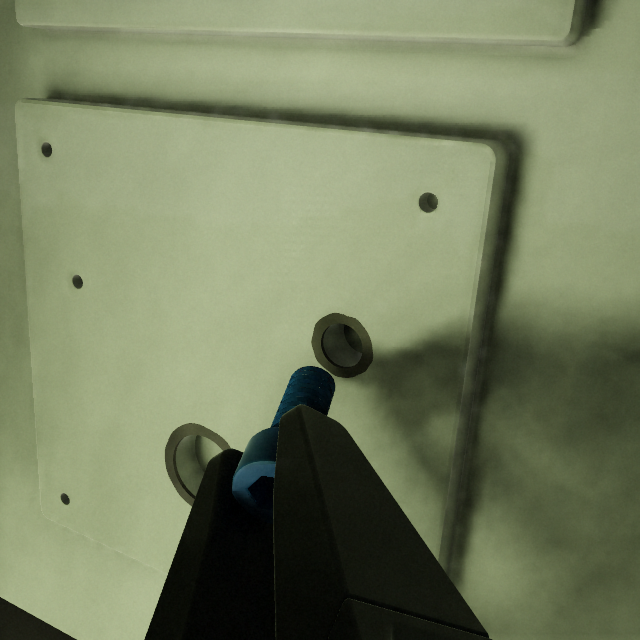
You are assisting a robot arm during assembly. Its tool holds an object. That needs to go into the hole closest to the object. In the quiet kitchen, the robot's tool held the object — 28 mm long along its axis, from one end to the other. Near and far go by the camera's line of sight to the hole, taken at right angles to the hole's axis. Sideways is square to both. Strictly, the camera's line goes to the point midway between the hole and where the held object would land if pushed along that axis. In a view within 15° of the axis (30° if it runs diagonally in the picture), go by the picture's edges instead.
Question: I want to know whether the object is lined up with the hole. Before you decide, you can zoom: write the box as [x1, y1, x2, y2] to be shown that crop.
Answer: [240, 290, 400, 450]
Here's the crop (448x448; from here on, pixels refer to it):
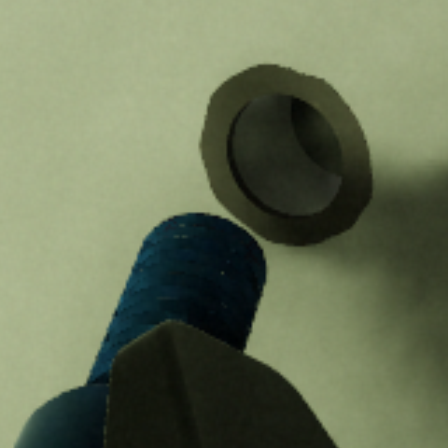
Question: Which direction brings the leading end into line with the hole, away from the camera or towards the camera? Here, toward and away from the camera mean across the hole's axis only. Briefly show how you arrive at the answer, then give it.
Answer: Leading end at [204, 261], hole at [284, 157]
Gap along the axis ≈ 9.0 mm
Pushed straight in, it lands at [267, 219]
Its miss has a component of 47.3 px away from the camera
Scale that way ≈ 12.43 px/mm
Offset = 47.3 / 12.43 = 3.8 mm
Answer: towards
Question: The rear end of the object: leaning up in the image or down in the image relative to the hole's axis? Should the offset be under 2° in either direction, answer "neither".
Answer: down
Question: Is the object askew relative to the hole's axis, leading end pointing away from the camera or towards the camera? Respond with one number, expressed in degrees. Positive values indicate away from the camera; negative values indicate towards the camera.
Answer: 4
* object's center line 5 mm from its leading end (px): [188, 308]
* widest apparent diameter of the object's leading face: 129 px
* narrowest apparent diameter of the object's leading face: 102 px
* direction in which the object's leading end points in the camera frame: [0.20, -0.50, 0.84]
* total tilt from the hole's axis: 22°
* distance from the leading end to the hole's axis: 4.8 mm
